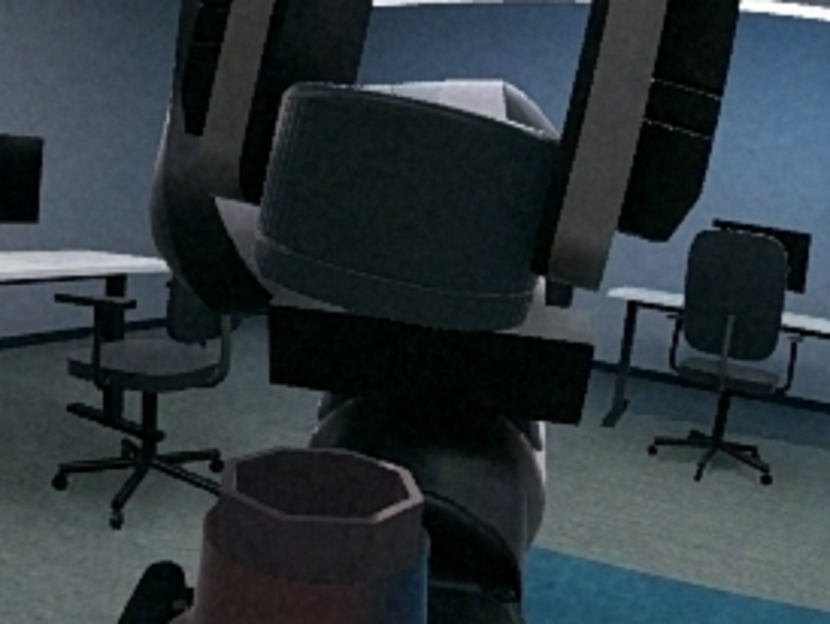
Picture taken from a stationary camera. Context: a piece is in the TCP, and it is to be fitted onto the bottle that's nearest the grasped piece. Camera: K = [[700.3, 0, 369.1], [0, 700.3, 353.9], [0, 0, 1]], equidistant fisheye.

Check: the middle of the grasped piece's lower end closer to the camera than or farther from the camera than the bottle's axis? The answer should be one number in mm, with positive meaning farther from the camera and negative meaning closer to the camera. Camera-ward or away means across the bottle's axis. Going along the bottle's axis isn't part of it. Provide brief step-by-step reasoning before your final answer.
Lower end at [390, 286], bottle at [318, 479]
Gap along the axis ≈ 23.2 mm
Pushed straight on, it lands at [370, 491]
Its miss has a component of 6.9 px closer to the camera
Scale that way ≈ 3.21 px/mm
Offset = 6.9 / 3.21 = 2.1 mm
Final answer: -2.1

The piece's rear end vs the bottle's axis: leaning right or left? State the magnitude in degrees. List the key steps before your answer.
Lower end at [390, 286]
10 mm back along its center line: [410, 194]
If it were straight, that would be at [399, 192]
The difference has a component of 10.9 px right
At about 9.61 px/mm, that's 10.9 / 9.61 = 1.1 mm
Its rear end leans asin(1.1 / 10) = 6° that way, so its lower end points left
Final answer: right, 6°

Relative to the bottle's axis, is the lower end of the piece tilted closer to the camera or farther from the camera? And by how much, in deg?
farther, 7°
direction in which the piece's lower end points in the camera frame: [-0.20, 0.93, 0.30]
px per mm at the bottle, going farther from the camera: 3.1
